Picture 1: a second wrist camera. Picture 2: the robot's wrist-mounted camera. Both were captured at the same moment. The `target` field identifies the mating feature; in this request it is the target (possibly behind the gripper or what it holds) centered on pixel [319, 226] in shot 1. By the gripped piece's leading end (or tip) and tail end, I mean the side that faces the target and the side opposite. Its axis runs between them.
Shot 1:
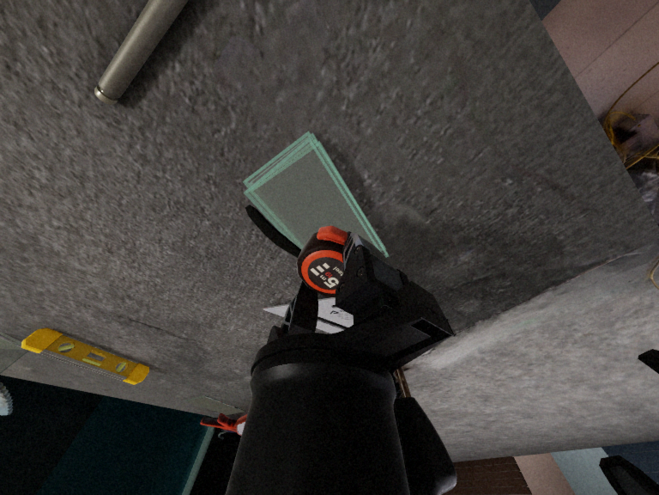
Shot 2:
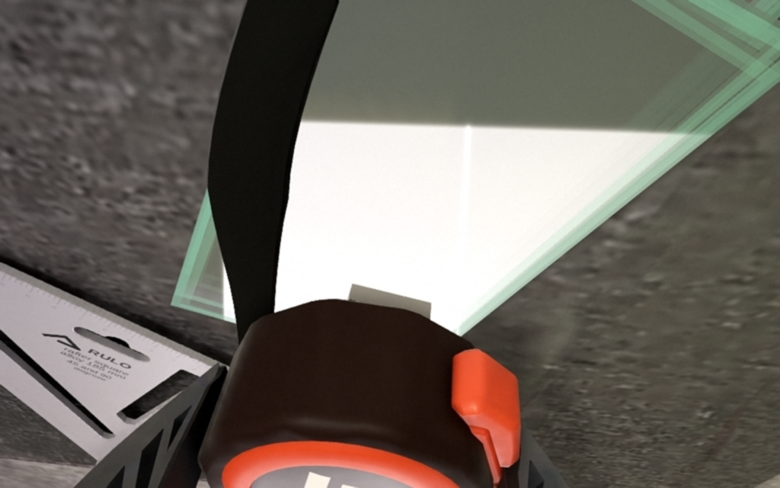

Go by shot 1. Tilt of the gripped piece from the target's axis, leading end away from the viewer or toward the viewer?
away

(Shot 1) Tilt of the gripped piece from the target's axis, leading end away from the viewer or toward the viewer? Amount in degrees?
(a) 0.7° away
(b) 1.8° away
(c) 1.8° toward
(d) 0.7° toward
b

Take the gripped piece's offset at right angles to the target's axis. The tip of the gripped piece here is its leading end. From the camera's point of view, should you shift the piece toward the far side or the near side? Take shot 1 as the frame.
The near side

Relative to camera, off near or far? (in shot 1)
Far
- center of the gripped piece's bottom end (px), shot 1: (305, 242)
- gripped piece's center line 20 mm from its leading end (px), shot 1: (300, 253)
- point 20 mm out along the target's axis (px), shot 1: (318, 236)
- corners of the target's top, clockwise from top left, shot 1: (241, 190), (309, 137), (384, 255), (325, 281)
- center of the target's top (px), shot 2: (391, 216)
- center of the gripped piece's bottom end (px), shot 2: (322, 266)
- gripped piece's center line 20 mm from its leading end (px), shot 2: (301, 343)
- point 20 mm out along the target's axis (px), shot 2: (382, 283)
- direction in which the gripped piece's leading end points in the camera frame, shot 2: [0.10, -0.70, 0.71]
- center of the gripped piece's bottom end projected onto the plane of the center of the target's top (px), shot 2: (338, 189)
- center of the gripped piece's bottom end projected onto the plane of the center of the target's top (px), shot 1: (307, 231)
